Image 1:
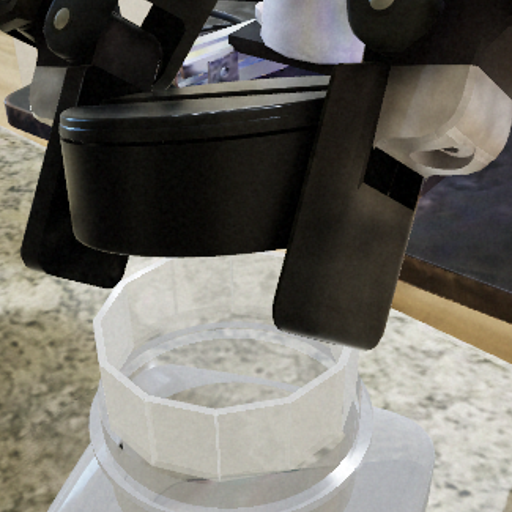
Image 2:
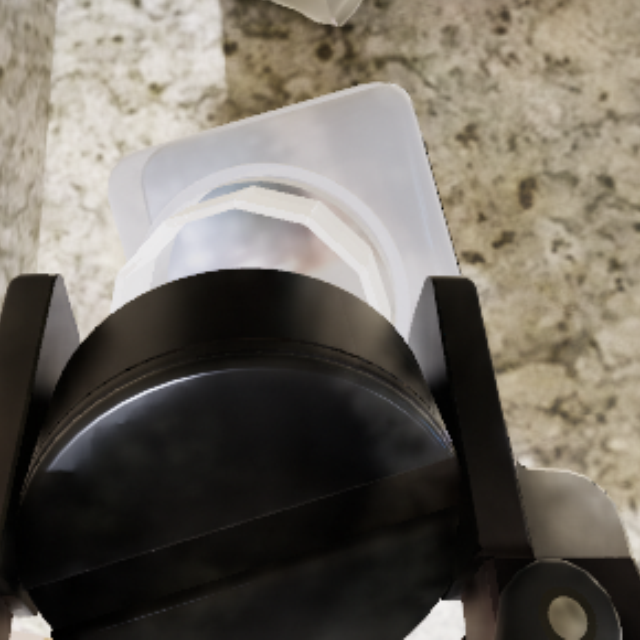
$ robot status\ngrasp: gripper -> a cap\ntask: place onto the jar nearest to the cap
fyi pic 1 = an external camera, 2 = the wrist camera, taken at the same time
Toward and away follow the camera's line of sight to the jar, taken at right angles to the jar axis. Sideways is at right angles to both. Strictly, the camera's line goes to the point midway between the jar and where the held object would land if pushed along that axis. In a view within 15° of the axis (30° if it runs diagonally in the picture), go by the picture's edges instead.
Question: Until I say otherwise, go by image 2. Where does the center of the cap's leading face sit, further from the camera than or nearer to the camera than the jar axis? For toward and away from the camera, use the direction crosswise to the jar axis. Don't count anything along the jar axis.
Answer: Further

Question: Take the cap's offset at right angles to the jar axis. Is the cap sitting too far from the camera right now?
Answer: Yes

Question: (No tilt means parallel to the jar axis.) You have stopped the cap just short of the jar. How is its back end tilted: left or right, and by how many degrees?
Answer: Right, 19°

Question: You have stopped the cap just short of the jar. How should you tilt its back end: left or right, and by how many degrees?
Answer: Left, 19°

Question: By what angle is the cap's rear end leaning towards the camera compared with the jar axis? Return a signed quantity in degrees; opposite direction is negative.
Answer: -7
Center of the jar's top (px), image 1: (224, 321)
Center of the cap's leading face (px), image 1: (228, 217)
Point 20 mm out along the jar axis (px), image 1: (219, 224)
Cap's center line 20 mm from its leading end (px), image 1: (219, 97)
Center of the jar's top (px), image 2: (243, 343)
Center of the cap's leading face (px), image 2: (243, 432)
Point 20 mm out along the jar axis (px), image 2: (211, 393)
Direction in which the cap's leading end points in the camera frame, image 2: [-0.11, -0.35, 0.93]
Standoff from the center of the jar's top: 16.4 mm
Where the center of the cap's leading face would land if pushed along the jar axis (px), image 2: (264, 386)
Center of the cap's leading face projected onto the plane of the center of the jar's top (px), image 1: (231, 294)

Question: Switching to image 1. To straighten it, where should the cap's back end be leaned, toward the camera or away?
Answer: It should be leaned toward the camera.

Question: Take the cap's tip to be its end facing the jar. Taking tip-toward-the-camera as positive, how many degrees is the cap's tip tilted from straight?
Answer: 20 degrees

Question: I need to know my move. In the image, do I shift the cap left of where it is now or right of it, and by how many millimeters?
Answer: Left of it, 1.5 mm
